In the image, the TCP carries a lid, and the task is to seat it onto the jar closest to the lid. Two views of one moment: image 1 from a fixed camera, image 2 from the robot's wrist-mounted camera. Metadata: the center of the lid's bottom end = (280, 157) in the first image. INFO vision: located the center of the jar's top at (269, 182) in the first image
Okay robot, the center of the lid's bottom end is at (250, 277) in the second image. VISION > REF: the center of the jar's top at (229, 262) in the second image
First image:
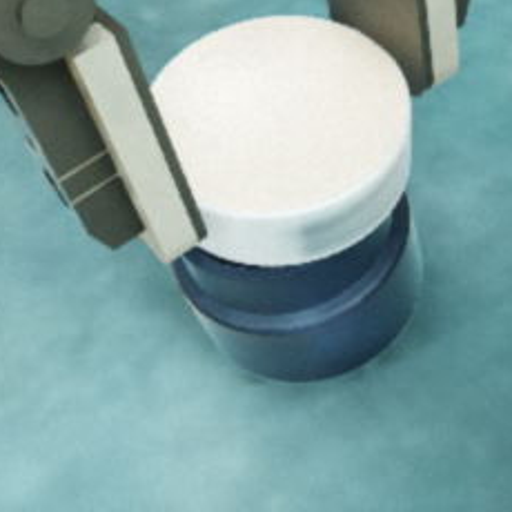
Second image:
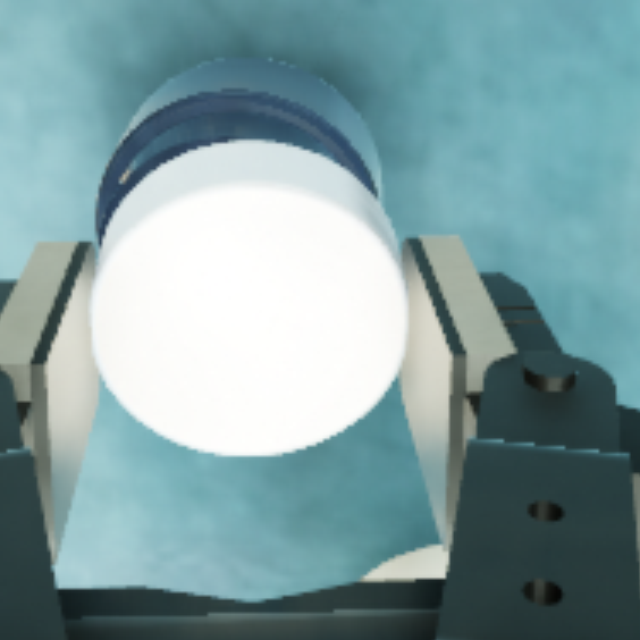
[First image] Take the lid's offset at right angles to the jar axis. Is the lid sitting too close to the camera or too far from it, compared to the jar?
Too far
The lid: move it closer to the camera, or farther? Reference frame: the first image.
Closer
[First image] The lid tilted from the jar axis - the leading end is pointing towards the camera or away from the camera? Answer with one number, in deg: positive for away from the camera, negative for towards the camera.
3
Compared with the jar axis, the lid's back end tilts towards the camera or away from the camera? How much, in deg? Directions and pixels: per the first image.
Towards, 3°
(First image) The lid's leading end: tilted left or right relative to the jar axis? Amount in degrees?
Left, 7°
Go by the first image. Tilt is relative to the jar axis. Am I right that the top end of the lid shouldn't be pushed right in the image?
Yes
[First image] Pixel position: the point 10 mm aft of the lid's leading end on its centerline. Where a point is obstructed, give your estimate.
(273, 115)
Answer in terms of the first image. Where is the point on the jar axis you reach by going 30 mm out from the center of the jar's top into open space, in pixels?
(213, 47)
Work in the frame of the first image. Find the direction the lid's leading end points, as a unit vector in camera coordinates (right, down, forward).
[0.15, 0.63, 0.76]
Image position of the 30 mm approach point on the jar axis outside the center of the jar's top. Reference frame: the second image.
(199, 377)
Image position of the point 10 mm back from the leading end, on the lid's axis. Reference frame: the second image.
(250, 318)
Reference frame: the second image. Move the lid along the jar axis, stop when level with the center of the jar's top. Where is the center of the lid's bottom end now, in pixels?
(252, 265)
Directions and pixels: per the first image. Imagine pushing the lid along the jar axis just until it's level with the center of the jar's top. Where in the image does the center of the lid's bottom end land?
(285, 171)
